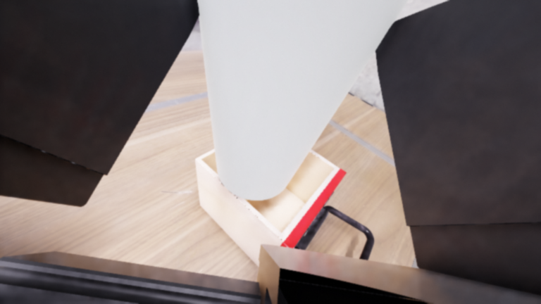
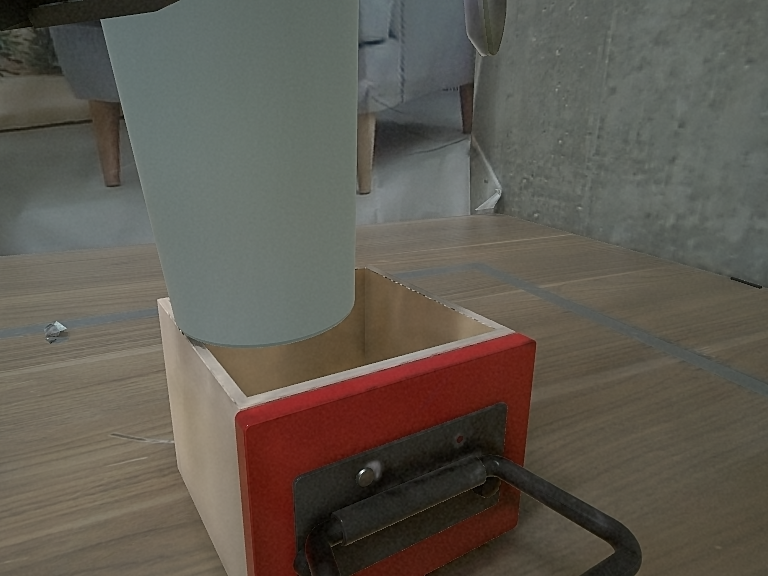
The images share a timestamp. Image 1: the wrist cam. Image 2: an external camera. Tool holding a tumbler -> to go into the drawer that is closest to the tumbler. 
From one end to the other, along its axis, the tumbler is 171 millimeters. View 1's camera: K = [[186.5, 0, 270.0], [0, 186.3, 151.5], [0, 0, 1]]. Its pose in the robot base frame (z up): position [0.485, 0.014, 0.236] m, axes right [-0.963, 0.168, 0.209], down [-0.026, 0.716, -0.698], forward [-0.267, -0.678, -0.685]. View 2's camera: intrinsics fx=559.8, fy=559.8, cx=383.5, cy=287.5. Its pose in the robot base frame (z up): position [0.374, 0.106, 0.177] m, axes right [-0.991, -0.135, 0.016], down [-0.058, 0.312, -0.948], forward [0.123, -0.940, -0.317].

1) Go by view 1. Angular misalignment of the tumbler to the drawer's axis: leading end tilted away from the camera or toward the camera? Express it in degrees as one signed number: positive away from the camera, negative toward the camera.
+5
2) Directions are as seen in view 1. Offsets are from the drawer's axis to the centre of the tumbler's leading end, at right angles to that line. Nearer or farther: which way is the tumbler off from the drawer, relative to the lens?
Nearer
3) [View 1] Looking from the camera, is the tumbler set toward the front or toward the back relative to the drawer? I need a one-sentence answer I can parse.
It is set toward the front.
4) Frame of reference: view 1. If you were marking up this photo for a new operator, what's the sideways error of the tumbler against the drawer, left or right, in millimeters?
Left, 16.8 mm
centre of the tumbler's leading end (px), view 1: [254, 167]
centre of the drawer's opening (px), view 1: [272, 164]
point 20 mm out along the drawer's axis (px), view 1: [277, 151]
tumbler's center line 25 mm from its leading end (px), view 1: [258, 151]
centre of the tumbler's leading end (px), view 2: [267, 307]
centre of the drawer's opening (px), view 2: [322, 314]
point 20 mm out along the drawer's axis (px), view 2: [322, 269]
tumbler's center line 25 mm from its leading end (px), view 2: [261, 249]
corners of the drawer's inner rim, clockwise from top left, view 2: [167, 299], [365, 267], [498, 331], [246, 399]
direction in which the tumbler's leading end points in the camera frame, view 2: [0.02, 0.92, 0.39]
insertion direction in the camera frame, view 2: [-0.02, 0.95, 0.32]
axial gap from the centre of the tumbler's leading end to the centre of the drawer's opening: 5.3 mm
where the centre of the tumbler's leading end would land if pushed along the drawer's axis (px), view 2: [267, 319]
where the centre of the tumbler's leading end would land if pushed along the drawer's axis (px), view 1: [254, 170]
